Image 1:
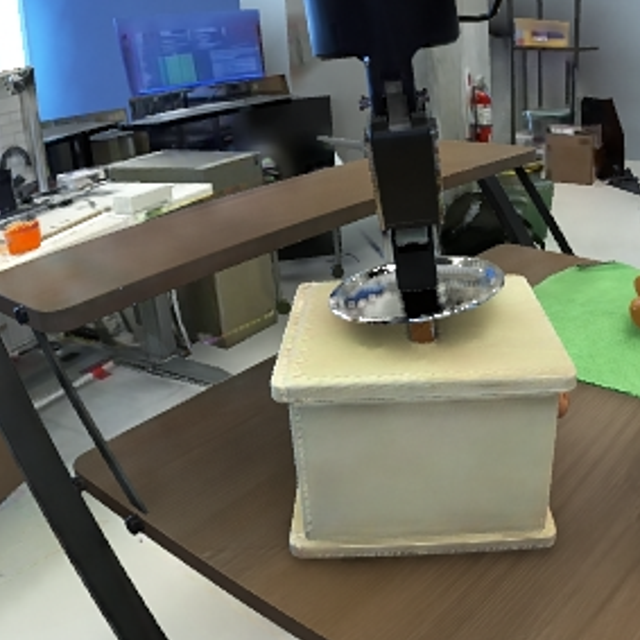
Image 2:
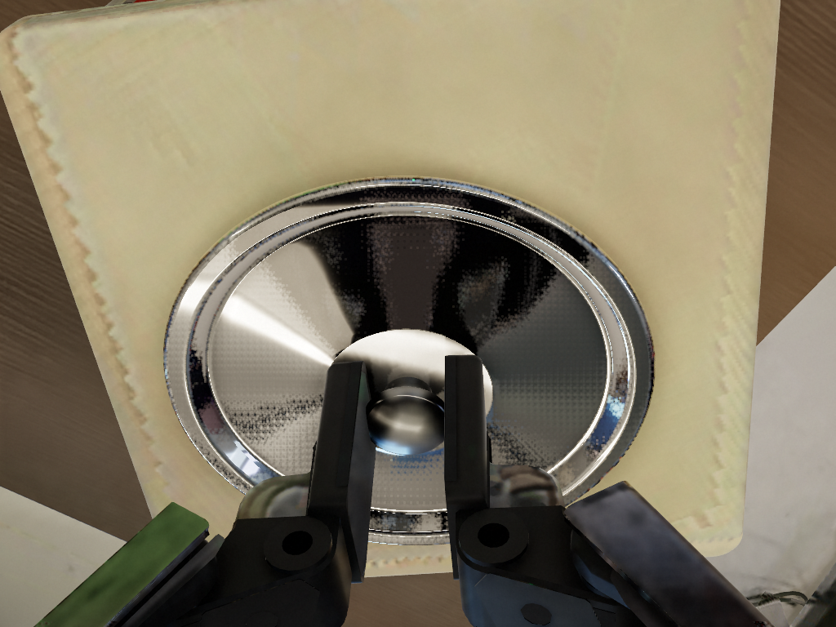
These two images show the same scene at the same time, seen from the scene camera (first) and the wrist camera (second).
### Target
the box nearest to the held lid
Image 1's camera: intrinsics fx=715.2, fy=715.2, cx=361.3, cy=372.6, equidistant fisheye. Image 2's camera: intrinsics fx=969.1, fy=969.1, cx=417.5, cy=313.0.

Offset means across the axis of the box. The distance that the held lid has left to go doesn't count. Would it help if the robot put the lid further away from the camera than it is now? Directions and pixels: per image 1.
No

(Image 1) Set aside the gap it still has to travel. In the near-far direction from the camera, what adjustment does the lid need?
Move it nearer the camera.

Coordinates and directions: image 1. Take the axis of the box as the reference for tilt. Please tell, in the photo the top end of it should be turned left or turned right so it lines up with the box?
right

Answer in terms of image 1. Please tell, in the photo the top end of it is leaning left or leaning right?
left
